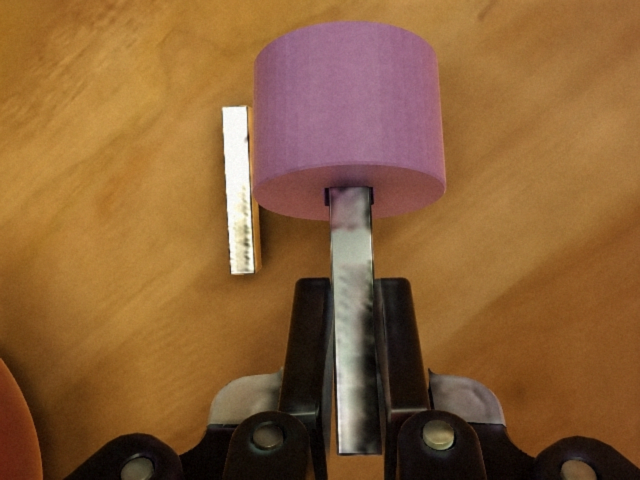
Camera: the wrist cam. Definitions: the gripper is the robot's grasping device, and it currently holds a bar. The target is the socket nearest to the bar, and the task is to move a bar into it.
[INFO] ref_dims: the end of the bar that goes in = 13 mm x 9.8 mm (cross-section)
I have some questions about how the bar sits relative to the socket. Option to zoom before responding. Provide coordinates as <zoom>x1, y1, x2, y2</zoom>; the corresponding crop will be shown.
<zoom>240, 120, 520, 400</zoom>
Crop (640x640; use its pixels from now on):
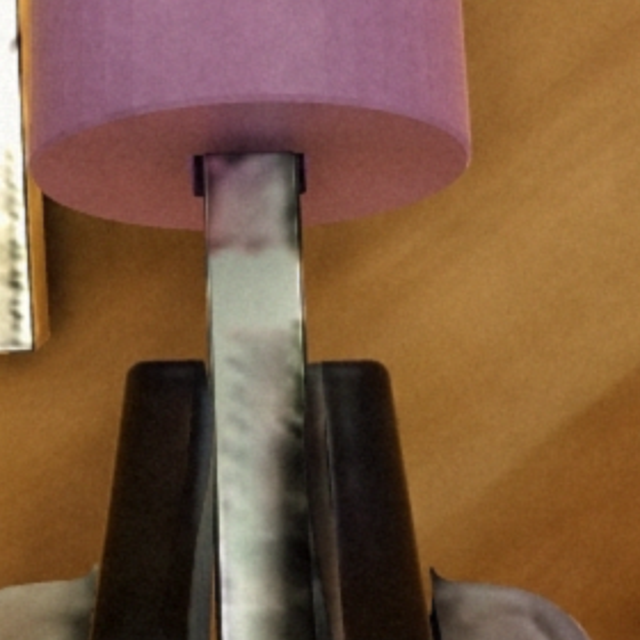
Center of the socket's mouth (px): (248, 175)
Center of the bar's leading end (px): (251, 171)
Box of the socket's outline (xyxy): [185, 150, 309, 198]
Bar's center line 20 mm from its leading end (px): (255, 364)
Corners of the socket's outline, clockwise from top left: (185, 155), (309, 150), (305, 193), (194, 198)
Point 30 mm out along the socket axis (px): (257, 459)
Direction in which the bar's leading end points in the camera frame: [0.00, -0.97, 0.26]
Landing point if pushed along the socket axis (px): (251, 158)
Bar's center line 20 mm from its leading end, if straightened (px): (258, 365)
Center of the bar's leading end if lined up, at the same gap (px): (249, 187)
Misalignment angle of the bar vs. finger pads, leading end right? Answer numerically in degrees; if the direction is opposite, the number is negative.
-0.1
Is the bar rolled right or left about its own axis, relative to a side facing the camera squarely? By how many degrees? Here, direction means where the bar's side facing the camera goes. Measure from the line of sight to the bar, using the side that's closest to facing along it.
Left, 1.4 degrees
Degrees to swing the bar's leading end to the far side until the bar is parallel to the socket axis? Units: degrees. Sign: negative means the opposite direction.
-2.0
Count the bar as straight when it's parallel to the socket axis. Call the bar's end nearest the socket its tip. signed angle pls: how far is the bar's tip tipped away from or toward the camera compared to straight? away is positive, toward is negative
+2.0°
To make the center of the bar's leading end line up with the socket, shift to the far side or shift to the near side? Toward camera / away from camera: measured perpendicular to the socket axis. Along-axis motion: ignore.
Far side
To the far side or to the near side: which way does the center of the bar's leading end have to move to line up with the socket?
Far side
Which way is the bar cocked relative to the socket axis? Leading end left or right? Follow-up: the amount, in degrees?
Right, 0.8 degrees
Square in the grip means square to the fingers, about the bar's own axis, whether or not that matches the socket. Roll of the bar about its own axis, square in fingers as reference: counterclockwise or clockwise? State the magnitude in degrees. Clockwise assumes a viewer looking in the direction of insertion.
Counterclockwise, 0.6 degrees
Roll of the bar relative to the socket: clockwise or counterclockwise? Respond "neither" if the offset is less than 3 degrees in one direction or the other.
neither
